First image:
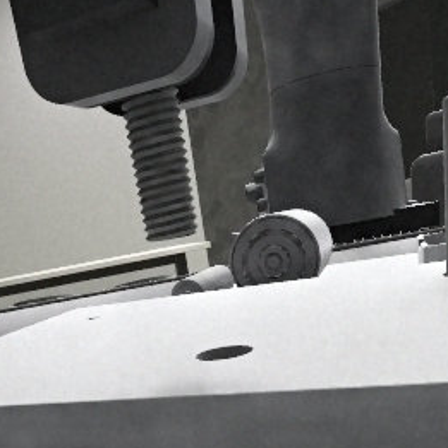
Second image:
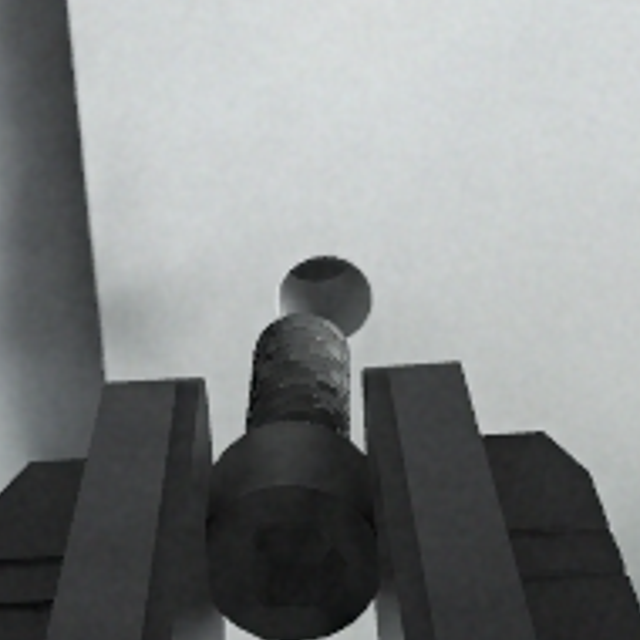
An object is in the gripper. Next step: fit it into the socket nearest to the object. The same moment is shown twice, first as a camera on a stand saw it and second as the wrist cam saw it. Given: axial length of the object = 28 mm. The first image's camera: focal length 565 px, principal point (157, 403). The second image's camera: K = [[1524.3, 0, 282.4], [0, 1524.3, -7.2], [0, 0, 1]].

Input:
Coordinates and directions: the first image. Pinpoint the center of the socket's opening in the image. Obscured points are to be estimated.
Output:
(223, 352)

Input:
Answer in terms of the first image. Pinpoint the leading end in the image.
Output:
(172, 236)

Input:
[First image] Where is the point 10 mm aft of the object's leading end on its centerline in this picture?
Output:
(160, 163)

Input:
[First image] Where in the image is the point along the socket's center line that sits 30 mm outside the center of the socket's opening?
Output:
(194, 147)

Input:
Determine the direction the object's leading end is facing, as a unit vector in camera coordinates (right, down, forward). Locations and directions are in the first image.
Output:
[0.18, 0.92, 0.36]

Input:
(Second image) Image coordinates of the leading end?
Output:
(301, 354)

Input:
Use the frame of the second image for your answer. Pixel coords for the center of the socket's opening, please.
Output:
(324, 300)

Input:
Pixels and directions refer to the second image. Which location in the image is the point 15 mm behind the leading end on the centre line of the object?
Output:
(296, 456)

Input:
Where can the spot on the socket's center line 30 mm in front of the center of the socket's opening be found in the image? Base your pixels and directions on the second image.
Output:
(347, 475)

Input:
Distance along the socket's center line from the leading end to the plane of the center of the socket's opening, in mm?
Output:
18.5 mm

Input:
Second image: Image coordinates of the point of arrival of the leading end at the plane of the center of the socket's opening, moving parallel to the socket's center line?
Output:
(292, 260)

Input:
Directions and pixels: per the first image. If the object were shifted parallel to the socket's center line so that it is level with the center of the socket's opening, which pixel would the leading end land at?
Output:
(192, 358)

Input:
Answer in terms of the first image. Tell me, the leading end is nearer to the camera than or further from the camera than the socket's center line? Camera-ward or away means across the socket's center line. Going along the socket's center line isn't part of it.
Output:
nearer

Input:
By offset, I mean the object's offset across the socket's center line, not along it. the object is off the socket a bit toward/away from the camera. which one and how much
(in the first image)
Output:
toward, 1.2 mm

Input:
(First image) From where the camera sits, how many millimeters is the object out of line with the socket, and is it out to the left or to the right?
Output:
5.0 mm, to the left

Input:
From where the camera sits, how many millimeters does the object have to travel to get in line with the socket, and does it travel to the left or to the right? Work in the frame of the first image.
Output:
5.0 mm, to the right

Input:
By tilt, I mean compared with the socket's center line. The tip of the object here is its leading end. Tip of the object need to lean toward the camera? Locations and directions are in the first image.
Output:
Yes

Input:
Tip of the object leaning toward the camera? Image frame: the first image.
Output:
No
